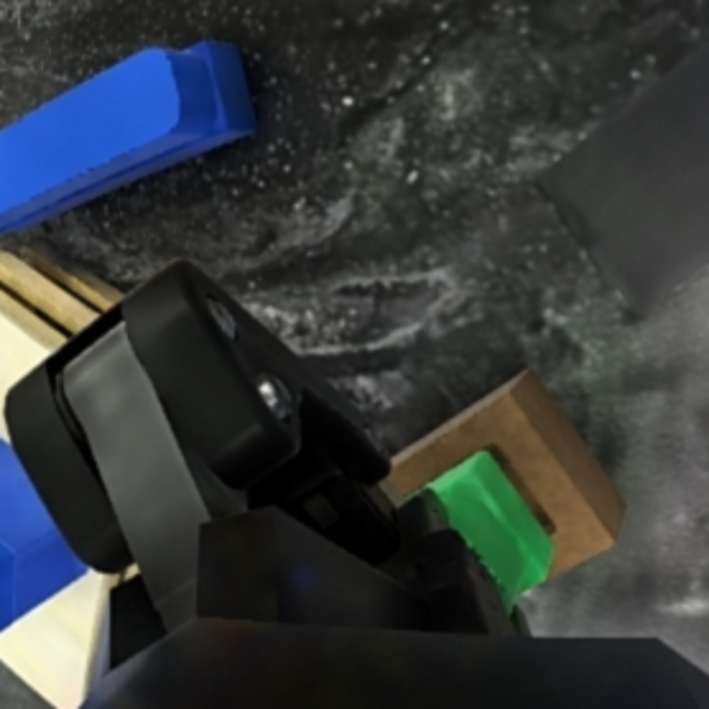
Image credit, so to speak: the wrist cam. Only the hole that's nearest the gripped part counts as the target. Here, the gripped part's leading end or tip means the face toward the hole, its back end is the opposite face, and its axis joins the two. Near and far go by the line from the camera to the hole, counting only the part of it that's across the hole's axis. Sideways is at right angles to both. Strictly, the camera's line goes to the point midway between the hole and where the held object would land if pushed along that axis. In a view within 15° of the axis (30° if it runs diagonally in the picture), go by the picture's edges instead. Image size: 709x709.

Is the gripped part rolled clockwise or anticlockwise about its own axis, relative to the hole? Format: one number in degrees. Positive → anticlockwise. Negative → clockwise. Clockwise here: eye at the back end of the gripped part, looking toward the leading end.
0

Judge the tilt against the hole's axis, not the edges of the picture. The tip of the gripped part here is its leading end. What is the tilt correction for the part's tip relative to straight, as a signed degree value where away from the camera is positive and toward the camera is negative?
-6°

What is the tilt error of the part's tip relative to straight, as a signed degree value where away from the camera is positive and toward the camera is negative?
+6°

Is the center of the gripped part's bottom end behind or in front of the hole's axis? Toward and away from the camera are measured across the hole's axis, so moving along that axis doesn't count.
in front

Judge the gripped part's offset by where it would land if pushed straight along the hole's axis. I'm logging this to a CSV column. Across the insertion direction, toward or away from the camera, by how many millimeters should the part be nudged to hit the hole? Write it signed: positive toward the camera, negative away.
-10

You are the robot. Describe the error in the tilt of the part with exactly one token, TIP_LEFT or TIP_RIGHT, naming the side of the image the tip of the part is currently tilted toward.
TIP_LEFT

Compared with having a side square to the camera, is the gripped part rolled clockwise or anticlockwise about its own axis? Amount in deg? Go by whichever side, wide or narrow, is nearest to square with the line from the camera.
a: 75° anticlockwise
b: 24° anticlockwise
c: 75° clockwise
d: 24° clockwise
d
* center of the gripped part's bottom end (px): (423, 555)
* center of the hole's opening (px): (442, 534)
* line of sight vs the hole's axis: 33°
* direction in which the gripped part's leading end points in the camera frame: [0.22, -0.15, 0.96]
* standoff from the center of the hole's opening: 29 mm
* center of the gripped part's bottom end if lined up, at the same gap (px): (407, 580)
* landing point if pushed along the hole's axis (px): (457, 511)
